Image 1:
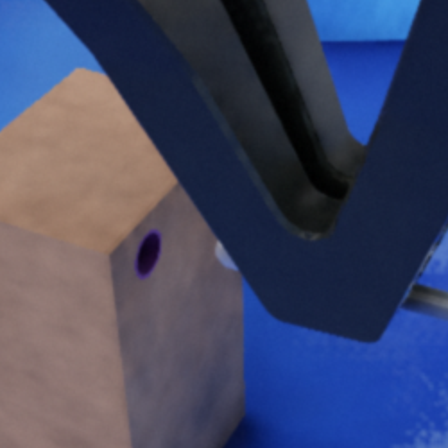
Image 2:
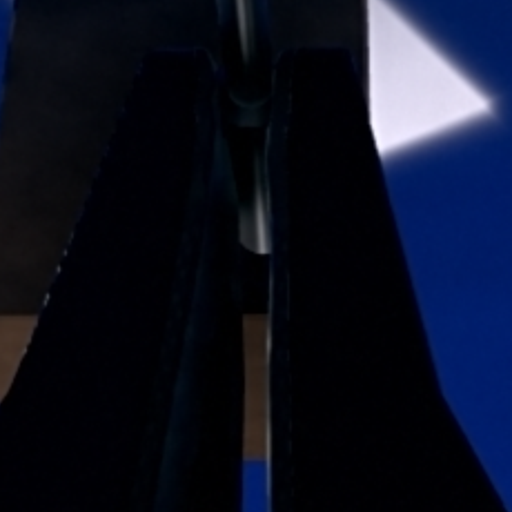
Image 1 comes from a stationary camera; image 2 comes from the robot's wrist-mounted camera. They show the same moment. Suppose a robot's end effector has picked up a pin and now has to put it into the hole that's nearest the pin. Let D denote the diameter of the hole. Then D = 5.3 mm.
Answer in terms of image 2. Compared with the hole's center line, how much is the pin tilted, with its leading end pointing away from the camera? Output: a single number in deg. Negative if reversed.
4
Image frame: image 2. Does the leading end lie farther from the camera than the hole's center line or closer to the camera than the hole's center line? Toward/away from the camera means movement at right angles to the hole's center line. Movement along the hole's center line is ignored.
Closer
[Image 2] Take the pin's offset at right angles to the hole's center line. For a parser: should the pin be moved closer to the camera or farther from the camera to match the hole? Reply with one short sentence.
It should be moved farther from the camera.
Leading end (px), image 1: x=219, y=245
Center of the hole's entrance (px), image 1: x=148, y=254
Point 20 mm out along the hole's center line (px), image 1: x=306, y=302
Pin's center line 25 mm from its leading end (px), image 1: x=426, y=301
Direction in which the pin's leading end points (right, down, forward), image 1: [-0.95, -0.26, 0.18]
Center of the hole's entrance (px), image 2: x=269, y=254
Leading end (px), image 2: x=265, y=239
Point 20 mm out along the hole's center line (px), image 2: x=251, y=100
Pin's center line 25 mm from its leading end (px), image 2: x=245, y=42
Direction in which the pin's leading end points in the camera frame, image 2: [0.10, 0.66, 0.75]
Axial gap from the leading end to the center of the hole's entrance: 9.5 mm
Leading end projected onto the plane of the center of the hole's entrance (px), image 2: x=274, y=307
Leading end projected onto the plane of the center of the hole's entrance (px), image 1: x=143, y=222
